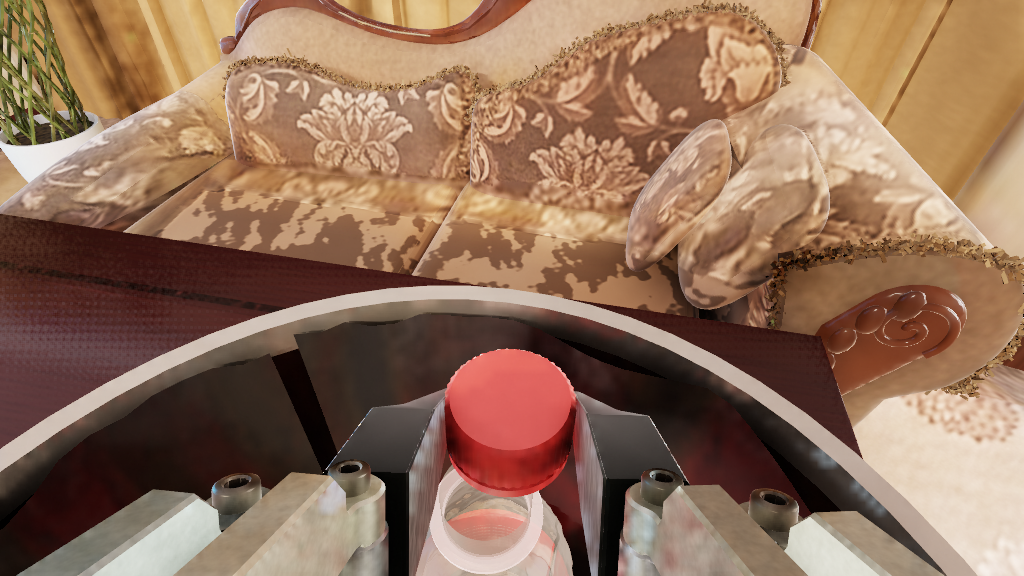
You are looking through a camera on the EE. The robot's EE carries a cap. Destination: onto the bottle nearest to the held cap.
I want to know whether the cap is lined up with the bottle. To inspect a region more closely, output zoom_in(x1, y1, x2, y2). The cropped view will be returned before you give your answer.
zoom_in(320, 256, 640, 576)
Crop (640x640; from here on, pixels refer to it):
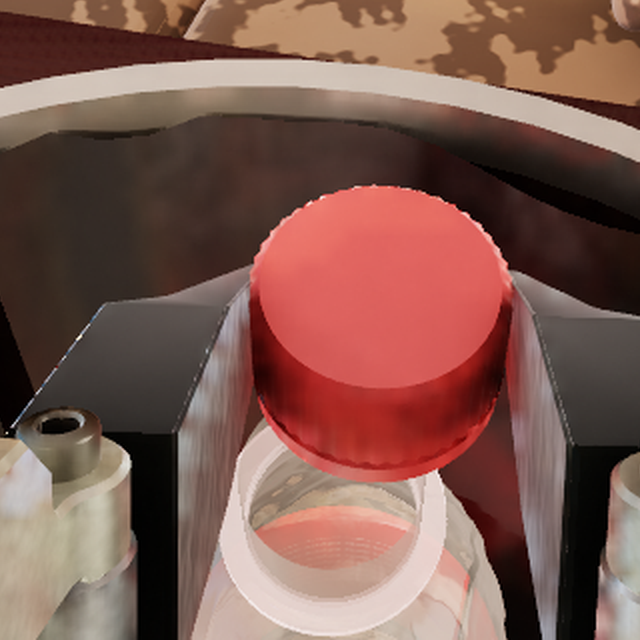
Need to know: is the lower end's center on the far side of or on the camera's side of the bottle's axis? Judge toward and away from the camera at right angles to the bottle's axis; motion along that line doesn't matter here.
far side
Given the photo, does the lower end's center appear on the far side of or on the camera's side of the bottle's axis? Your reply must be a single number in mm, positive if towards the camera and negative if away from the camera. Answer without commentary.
-3.7
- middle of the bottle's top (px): (332, 508)
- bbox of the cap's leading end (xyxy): [253, 262, 500, 483]
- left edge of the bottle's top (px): (217, 509)
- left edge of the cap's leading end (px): (253, 363)
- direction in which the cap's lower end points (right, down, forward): [-0.03, 0.74, 0.67]
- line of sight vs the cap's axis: 31°
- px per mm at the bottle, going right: 7.1
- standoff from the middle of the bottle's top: 31.8 mm
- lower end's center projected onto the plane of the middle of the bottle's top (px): (373, 483)
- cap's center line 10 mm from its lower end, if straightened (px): (378, 316)
